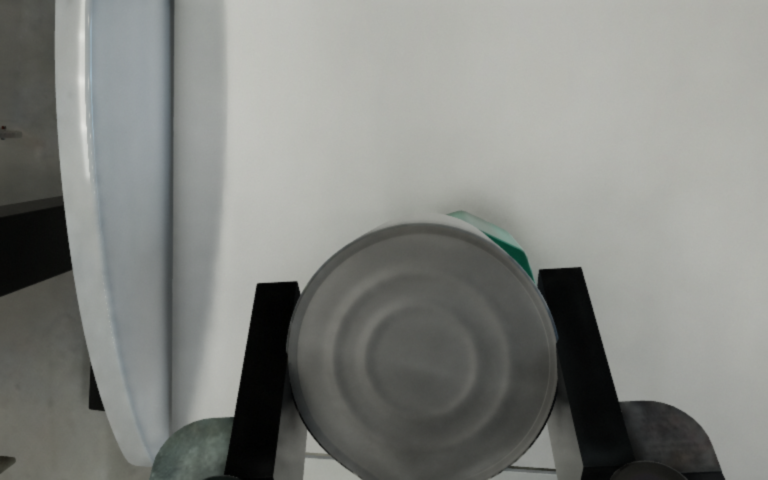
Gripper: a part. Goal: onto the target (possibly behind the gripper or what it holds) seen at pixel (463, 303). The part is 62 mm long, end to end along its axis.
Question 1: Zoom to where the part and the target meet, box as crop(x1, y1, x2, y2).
crop(230, 20, 690, 480)
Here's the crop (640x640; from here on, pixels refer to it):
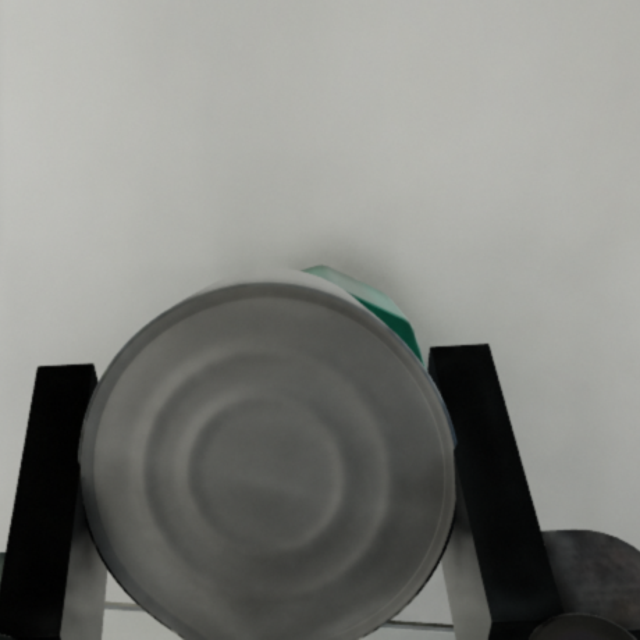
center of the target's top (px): (325, 395)
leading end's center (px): (272, 392)
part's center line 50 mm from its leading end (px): (267, 453)
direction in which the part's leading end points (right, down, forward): [0.07, -0.07, 1.00]

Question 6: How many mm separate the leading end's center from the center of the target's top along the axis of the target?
Hard to tell when looking along the axis: about 8 to 29 mm. A side view would help.
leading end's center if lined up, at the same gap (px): (329, 415)
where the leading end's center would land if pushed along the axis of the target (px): (272, 373)

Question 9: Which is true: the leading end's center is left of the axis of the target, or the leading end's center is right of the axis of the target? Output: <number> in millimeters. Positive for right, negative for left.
-9.9

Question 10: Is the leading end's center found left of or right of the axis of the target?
left

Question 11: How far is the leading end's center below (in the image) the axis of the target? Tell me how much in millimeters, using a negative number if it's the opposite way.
-4.0

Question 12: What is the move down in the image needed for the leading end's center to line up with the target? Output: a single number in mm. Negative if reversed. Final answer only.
4.0

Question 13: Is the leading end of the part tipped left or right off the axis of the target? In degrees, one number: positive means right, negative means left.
1

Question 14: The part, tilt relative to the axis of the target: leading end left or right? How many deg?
right, 1 degree

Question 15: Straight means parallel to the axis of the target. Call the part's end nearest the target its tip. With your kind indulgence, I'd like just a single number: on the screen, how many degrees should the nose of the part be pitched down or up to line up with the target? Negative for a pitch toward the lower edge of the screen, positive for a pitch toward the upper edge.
+4°

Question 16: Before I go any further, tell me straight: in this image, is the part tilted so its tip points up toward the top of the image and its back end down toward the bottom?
No
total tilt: 4 degrees
